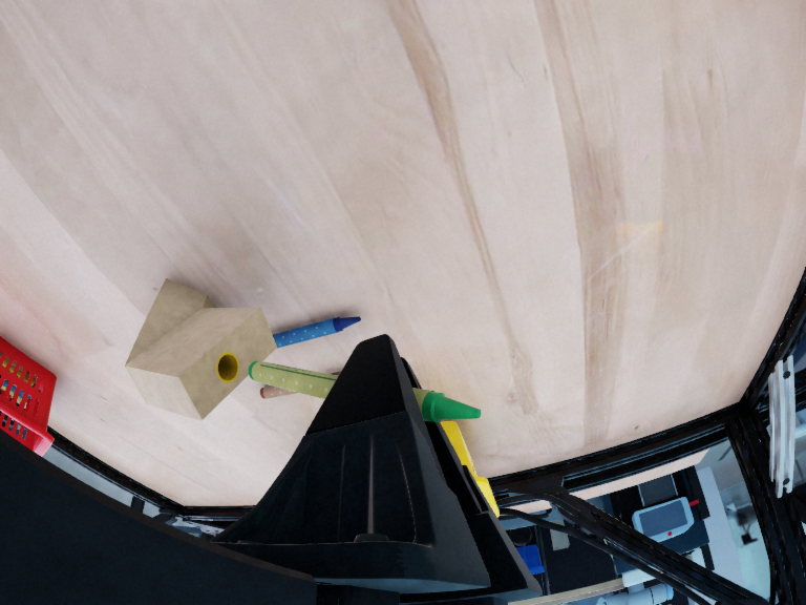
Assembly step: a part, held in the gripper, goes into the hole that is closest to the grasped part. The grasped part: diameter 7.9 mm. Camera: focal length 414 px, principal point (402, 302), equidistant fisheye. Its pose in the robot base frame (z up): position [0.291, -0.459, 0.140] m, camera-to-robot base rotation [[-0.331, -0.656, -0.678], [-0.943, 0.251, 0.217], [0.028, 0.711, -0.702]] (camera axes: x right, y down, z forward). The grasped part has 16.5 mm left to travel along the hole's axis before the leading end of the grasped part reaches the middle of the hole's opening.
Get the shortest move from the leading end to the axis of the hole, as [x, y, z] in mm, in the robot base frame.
[-0.1, 0.0, 0.1]

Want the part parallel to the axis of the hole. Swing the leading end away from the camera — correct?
No

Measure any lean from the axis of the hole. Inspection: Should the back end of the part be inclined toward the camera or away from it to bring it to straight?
The back end should be inclined 11° away from the camera.

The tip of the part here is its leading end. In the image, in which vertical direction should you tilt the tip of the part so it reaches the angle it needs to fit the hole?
Down

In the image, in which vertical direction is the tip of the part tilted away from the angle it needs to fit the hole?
Up

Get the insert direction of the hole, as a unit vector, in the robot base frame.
[0.00, 0.95, -0.31]
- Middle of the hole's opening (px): (228, 367)
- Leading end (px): (256, 370)
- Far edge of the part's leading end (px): (264, 371)
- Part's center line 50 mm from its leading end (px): (350, 391)
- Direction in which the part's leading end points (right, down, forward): [-0.80, 0.00, 0.60]
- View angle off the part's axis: 34°
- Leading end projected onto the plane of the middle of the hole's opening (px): (228, 367)
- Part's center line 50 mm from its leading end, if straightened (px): (370, 382)
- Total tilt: 12°
